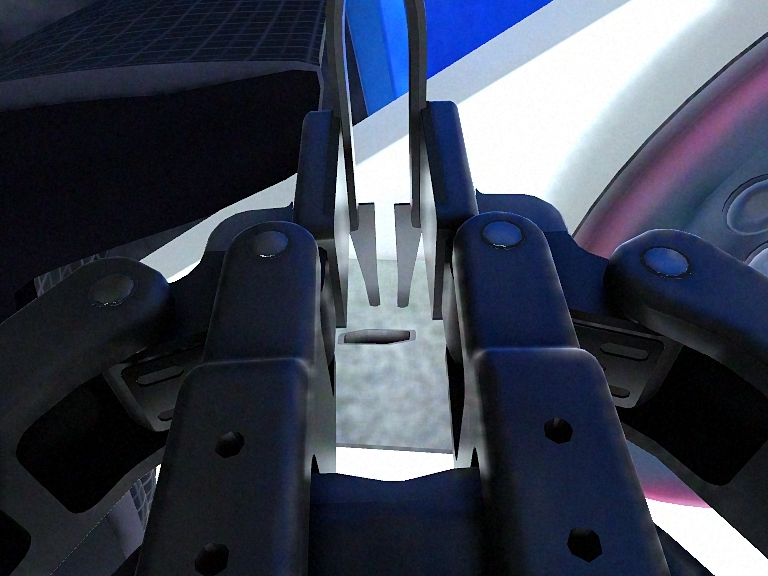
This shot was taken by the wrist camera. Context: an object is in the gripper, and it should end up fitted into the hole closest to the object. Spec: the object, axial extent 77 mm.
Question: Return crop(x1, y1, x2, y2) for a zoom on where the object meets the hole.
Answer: crop(190, 90, 560, 460)
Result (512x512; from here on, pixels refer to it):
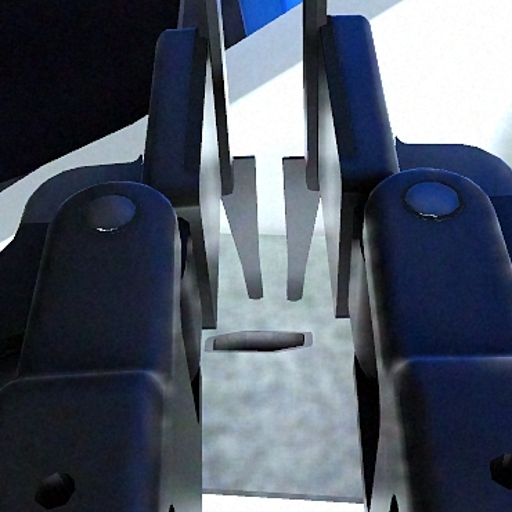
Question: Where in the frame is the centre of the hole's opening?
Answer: (258, 341)
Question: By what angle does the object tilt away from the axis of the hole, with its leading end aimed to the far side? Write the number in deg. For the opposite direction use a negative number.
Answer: -1
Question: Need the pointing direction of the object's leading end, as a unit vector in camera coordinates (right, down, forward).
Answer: [0.04, 0.78, 0.62]
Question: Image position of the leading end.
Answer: (275, 299)
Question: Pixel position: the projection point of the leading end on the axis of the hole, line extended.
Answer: (255, 285)
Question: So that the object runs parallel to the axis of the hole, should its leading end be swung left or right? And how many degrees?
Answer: 0°
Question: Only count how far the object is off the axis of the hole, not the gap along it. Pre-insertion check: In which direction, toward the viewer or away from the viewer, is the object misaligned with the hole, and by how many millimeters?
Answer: Toward the viewer, 4 mm
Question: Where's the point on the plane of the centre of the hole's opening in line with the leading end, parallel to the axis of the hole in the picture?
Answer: (277, 355)
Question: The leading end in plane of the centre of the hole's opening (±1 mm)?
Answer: no
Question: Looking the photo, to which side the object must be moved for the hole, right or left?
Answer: Left
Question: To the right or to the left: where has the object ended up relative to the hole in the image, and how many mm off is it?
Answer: To the right, 3 mm
